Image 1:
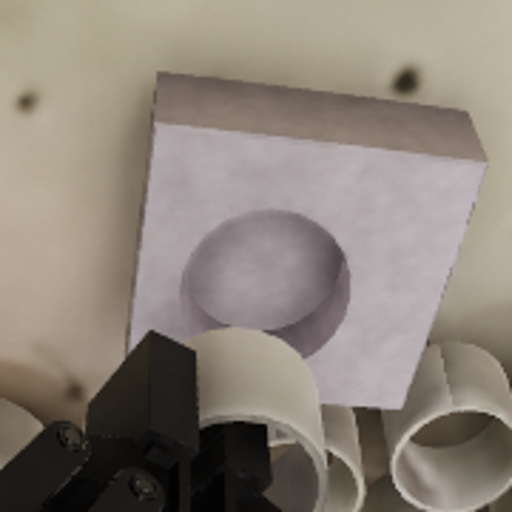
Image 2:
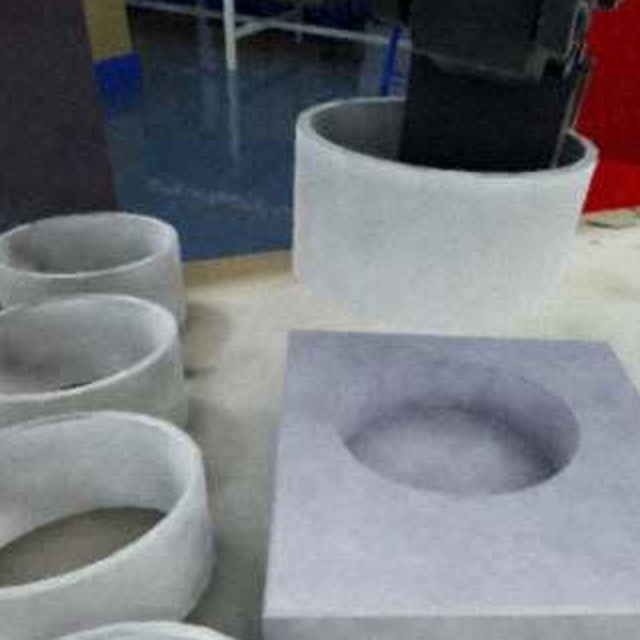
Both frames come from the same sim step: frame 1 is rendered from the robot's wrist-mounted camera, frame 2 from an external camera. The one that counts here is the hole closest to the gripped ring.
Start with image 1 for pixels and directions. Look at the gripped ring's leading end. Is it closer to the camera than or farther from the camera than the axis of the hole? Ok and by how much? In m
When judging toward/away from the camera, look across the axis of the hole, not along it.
Farther, 0.006 m
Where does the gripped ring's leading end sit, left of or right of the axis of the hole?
Left
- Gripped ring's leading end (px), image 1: [230, 408]
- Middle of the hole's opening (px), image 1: [265, 295]
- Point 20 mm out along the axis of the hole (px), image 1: [271, 379]
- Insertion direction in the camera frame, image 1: [-0.03, -0.60, 0.80]
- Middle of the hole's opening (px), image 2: [458, 419]
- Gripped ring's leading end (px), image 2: [426, 272]
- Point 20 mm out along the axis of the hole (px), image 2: [484, 299]
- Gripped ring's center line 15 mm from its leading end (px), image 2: [445, 157]
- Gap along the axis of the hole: 0.020 m
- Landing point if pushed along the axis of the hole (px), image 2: [408, 393]
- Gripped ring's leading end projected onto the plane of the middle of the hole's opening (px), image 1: [227, 322]
